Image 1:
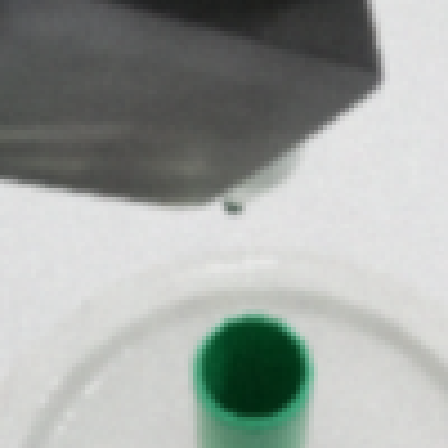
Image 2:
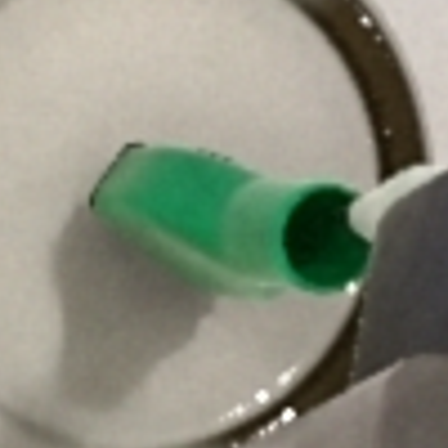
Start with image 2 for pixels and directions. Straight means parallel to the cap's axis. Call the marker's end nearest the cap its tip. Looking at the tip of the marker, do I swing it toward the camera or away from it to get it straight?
Away
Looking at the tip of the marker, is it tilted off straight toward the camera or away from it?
Toward
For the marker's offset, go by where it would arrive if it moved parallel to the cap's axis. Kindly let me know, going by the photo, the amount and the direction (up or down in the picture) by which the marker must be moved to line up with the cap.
Down, 2.0 mm
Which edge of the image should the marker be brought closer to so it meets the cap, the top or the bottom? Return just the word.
bottom
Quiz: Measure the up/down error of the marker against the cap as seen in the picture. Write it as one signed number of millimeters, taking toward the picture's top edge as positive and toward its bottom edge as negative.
+2.0 mm
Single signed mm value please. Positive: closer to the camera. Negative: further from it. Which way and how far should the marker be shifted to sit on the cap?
-6.5
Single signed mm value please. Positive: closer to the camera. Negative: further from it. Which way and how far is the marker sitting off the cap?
6.5
